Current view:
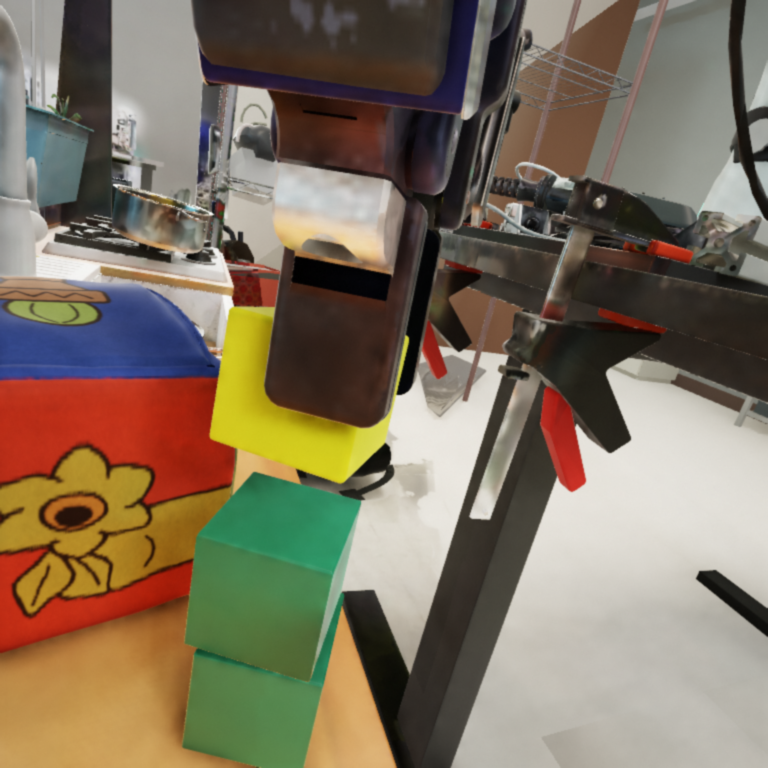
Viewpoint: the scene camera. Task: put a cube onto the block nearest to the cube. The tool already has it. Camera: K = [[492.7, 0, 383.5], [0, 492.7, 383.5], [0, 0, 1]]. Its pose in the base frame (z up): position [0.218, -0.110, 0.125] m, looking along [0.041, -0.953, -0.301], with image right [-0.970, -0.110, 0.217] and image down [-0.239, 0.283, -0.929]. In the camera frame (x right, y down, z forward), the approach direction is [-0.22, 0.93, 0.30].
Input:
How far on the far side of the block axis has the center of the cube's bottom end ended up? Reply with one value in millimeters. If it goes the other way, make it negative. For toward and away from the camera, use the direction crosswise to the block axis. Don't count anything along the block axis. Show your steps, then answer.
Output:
Leading end at (304, 442), block at (288, 514)
Gap along the axis ≈ 18.2 mm
Pushed straight on, it lands at (291, 513)
Its miss has a component of 1.7 px to the far side
Scale that way ≈ 2.55 px/mm
Offset = 1.7 / 2.55 = 0.7 mm
Answer: 0.7
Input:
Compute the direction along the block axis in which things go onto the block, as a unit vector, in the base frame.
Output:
[0.00, 0.00, -1.00]
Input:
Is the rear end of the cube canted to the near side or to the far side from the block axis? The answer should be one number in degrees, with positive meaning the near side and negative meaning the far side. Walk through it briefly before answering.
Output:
If it were straight, the cube would be seen about 64° from end-on
It's seen about 69° from end-on
Its rear end leans 69 - 64 = 5° to the far side, so its leading end points to the near side
Answer: -5
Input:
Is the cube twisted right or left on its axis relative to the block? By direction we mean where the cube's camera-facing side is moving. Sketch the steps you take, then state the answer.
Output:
Across its leading end, its midline runs from (246, 423) to (366, 463)
Matched to the block, that would run from (242, 425) to (368, 460)
So it's rolled about 8° left
Answer: Left
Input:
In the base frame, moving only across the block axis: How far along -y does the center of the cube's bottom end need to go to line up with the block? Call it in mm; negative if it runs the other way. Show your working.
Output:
Move right ≈ -0.7 mm, along [-0.98, -0.19, 0.00]
Move to the far side ≈ -0.7 mm, along [0.19, -0.98, 0.00]
y: -0.7 × -0.19 + -0.7 × -0.98 = 0.8 mm
Answer: -0.8
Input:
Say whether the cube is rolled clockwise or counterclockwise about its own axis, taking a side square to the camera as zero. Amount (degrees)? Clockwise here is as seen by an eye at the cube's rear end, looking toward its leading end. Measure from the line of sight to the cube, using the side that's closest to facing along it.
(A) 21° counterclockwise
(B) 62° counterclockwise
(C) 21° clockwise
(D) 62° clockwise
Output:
C
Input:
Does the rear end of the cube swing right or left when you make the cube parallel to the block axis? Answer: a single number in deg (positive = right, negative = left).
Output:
-1
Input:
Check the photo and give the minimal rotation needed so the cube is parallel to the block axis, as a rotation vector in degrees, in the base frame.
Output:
[-5, 0, 0]
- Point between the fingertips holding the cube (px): (355, 399)
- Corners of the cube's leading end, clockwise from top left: (206, 439), (277, 410), (385, 444), (342, 487)
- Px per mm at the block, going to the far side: 2.6
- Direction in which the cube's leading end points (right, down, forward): [-0.23, 0.95, 0.21]
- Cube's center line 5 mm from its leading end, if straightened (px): (308, 421)
